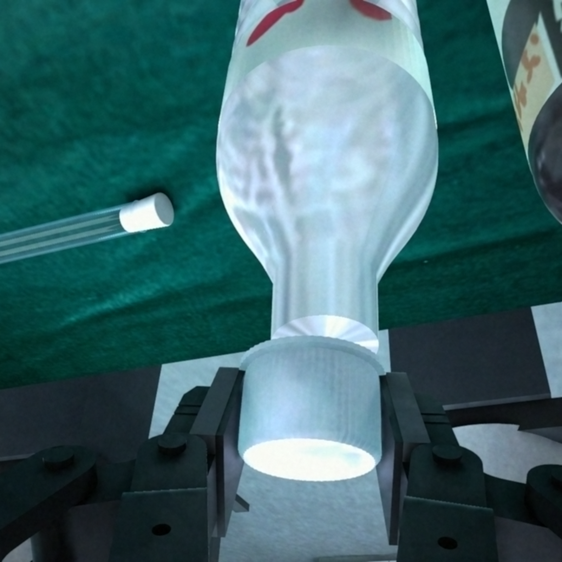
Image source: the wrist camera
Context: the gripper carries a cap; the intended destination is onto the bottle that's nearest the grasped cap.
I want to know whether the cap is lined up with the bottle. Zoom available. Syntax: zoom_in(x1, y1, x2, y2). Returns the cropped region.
zoom_in(180, 260, 410, 490)
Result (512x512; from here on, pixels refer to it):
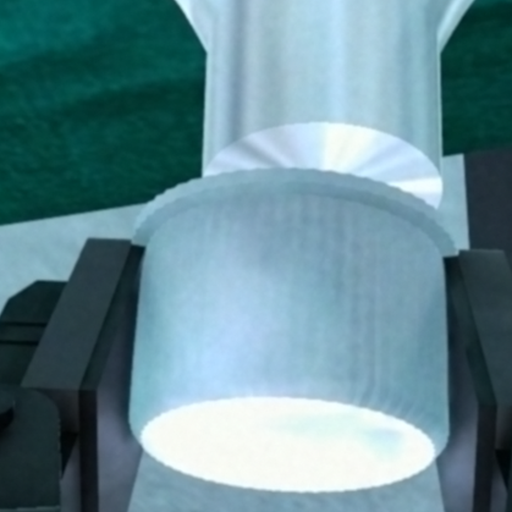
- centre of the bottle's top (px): [321, 192]
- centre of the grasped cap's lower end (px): [294, 245]
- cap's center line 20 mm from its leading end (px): [287, 428]
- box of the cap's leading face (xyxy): [132, 167, 457, 309]
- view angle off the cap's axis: 64°
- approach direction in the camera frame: [0.05, -0.79, 0.61]
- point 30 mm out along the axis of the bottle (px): [319, 461]
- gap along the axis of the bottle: 6 mm
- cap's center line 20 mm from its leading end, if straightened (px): [290, 423]
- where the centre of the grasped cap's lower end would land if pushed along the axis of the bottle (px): [295, 199]
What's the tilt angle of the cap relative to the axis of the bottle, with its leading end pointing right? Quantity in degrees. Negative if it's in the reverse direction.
+1
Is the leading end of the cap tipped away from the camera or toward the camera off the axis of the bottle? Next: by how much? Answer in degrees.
toward, 4°
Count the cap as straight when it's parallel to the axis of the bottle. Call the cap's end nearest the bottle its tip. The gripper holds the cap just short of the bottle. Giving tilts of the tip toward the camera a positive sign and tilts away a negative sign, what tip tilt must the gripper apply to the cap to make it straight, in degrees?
-4°
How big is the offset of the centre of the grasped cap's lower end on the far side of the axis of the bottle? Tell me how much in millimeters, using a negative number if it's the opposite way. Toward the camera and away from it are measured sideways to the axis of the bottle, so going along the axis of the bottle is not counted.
+1
